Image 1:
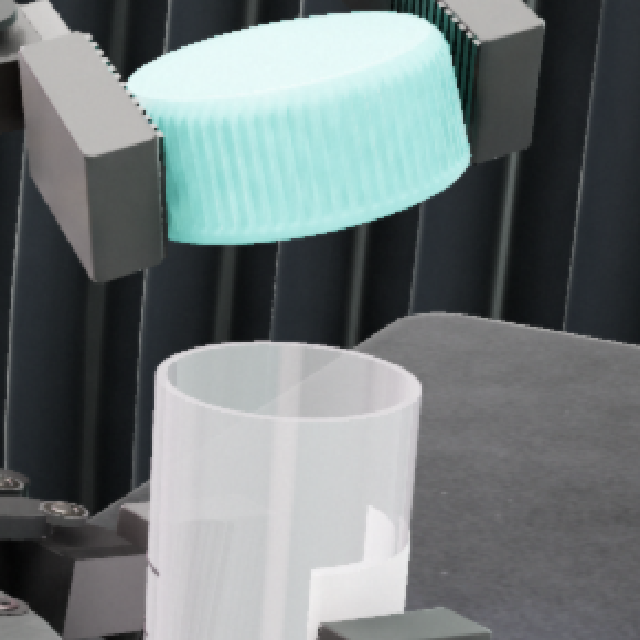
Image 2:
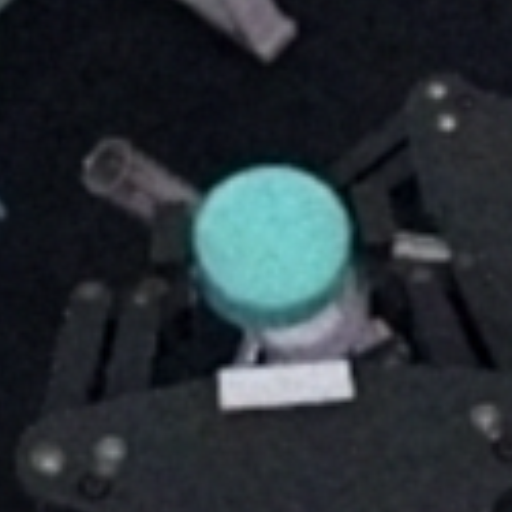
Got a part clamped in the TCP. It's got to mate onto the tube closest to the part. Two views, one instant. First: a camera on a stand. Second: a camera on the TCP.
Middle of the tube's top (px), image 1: [289, 378]
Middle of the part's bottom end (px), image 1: [304, 185]
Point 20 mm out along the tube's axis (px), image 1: [300, 192]
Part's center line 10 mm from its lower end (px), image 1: [285, 91]
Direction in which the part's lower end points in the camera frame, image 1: [0.18, 0.92, 0.35]
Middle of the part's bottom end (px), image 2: [271, 257]
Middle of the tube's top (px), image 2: [291, 294]
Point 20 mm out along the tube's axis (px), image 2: [271, 266]
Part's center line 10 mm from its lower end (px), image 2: [271, 241]
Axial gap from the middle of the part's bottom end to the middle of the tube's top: 21 mm
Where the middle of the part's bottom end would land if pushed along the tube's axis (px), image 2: [292, 287]
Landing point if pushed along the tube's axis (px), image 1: [292, 383]
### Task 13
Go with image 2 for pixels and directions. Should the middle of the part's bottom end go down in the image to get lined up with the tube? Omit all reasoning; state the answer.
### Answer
Yes
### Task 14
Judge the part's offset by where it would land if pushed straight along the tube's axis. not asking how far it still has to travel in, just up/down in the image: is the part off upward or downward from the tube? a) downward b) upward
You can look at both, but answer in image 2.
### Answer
b
